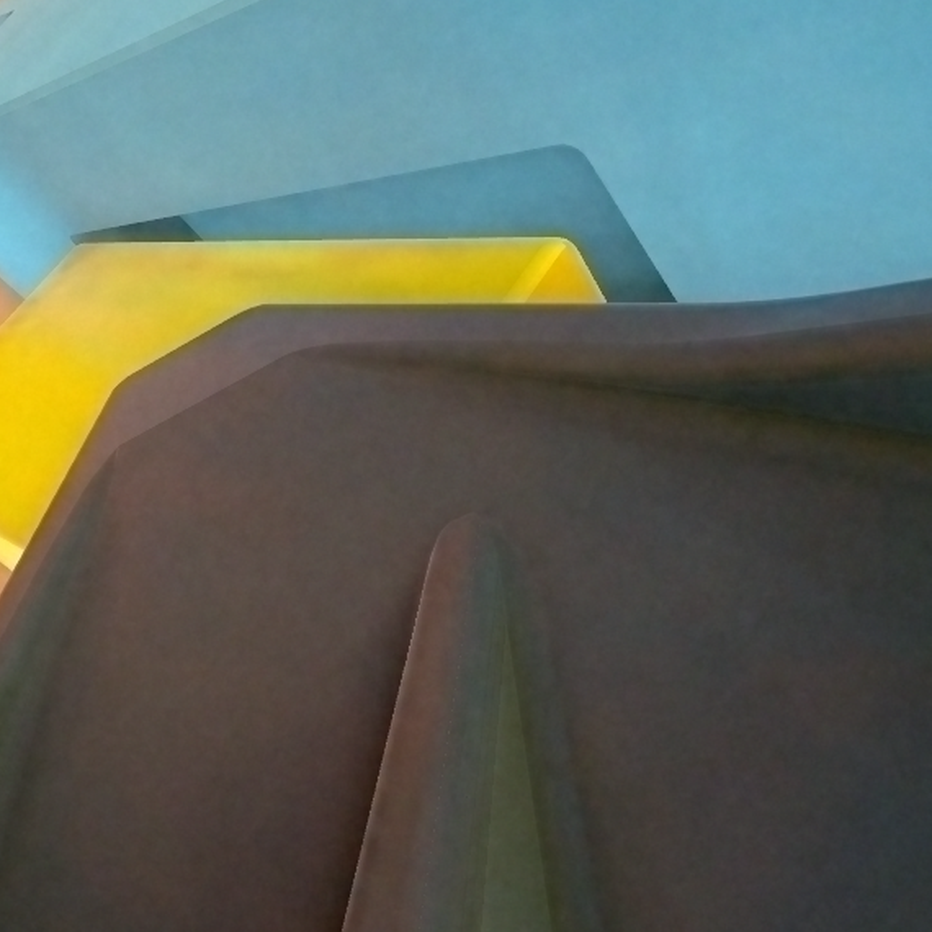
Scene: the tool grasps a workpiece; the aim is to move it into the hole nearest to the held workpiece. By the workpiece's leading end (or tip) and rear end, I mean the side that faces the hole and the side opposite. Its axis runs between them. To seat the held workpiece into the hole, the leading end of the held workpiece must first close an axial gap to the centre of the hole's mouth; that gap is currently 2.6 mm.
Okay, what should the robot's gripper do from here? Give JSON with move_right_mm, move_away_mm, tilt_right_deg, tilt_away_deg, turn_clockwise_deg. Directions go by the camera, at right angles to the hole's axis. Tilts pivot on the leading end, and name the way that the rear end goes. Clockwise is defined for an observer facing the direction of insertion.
{"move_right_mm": -0.6, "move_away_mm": 0.6, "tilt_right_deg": 5, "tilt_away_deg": -1, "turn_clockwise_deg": -2}
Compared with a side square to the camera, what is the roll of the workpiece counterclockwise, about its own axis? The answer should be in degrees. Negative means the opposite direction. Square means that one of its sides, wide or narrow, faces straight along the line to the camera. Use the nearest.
-33
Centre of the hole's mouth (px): (366, 340)
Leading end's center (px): (358, 365)
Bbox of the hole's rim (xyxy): [65, 141, 794, 488]
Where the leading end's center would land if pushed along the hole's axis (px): (374, 341)
